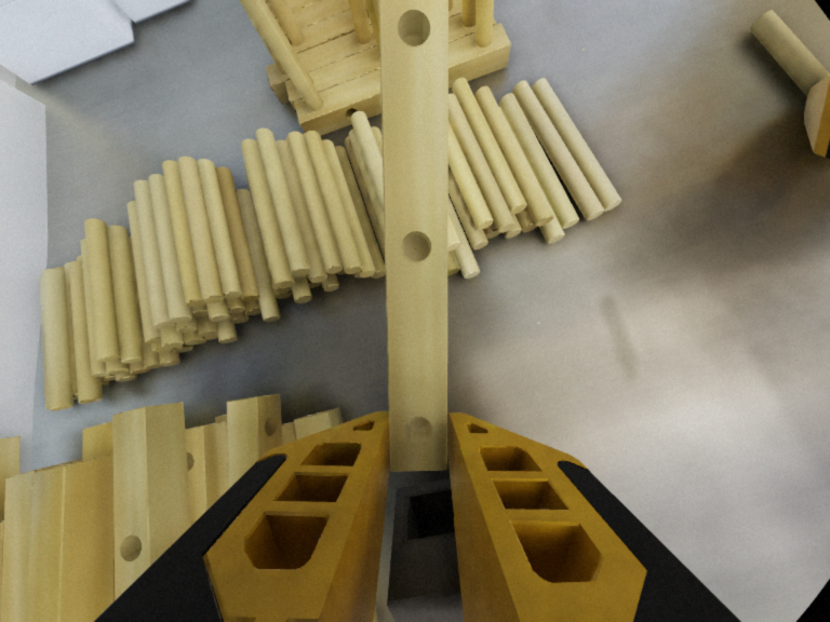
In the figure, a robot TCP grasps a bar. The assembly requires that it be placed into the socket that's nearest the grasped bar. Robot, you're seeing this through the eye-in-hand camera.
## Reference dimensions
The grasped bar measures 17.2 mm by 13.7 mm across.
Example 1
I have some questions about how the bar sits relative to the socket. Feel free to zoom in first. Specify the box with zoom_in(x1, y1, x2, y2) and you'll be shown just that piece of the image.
zoom_in(160, 272, 510, 622)
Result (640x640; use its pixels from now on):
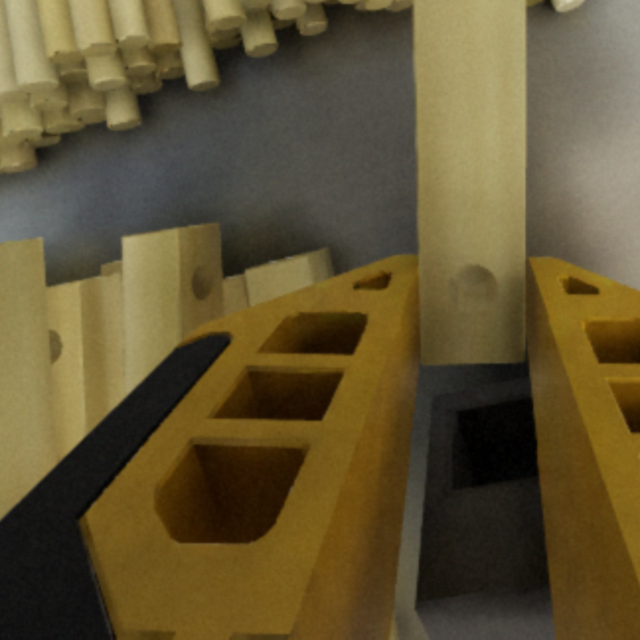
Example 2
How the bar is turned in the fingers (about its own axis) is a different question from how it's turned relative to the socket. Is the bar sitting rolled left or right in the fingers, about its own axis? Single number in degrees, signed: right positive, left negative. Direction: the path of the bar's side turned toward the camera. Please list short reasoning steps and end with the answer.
Across its leading end, its midline runs from [423, 340] to [520, 338]
Square in the fingers, that would run from [423, 339] to [520, 339]
So it's rolled about 2° right
=> +2
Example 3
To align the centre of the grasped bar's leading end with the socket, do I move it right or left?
Left
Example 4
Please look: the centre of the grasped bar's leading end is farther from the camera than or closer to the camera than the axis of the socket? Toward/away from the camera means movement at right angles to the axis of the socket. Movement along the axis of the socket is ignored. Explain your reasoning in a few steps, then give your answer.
Leading end at [471, 339], socket at [500, 439]
Gap along the axis ≈ 21.7 mm
Pushed straight in, it lands at [502, 425]
Its miss has a component of 11.8 px farther from the camera
Scale that way ≈ 4.93 px/mm
Offset = 11.8 / 4.93 = 2.4 mm
=> Farther
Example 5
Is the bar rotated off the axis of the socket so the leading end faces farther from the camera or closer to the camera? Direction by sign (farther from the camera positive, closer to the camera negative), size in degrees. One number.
-7
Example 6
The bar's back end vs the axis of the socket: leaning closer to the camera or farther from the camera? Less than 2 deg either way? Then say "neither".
Farther
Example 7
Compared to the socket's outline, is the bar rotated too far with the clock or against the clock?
against
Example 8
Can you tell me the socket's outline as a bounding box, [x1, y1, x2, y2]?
[451, 394, 554, 490]
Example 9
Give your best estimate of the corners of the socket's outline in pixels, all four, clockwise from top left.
[454, 412], [544, 394], [554, 472], [451, 490]
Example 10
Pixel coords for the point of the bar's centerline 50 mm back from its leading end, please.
[468, 58]
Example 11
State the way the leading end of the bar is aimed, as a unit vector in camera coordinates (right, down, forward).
[0.01, 0.99, 0.13]
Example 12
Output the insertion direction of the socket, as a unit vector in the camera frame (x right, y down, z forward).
[0.27, 0.91, 0.31]
